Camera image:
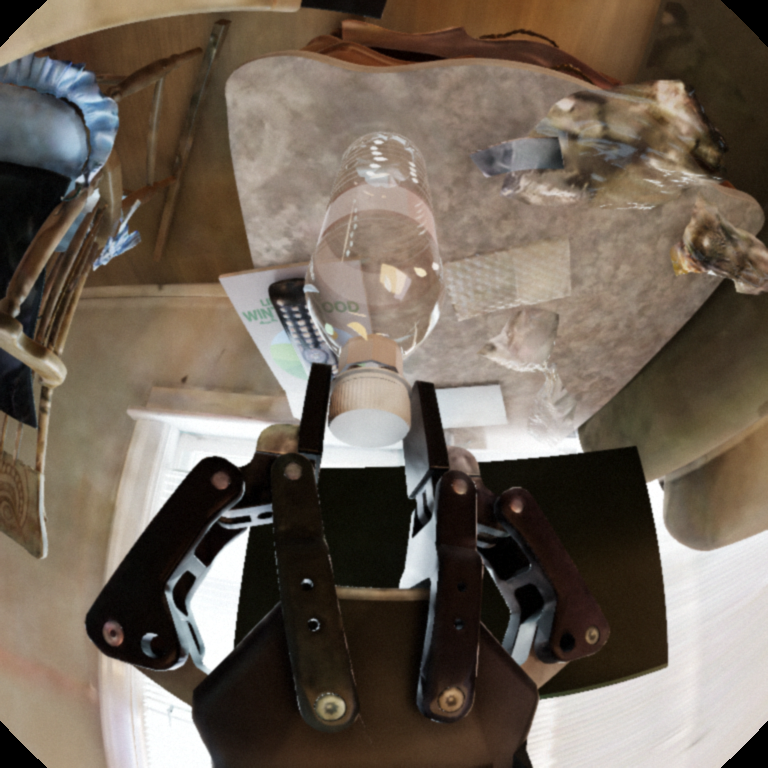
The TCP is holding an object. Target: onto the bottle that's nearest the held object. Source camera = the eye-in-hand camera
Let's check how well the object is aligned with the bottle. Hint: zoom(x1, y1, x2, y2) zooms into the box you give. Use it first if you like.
zoom(330, 330, 460, 460)
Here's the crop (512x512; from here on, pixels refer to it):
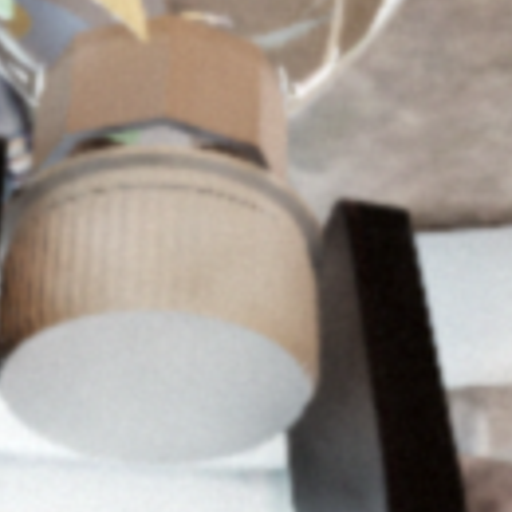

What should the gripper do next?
Swing the object's rear end 6 degrees away from the camera, pivoting on its leading end. Then slide it straight on.
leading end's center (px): [158, 248]
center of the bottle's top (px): [157, 191]
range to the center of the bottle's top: 13.2 cm
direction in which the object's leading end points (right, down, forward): [0.00, -0.79, 0.61]
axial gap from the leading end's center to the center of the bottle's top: 0.0063 m
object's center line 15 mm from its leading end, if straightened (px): [150, 396]
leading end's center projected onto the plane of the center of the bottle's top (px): [161, 191]
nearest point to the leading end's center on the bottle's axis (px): [154, 249]
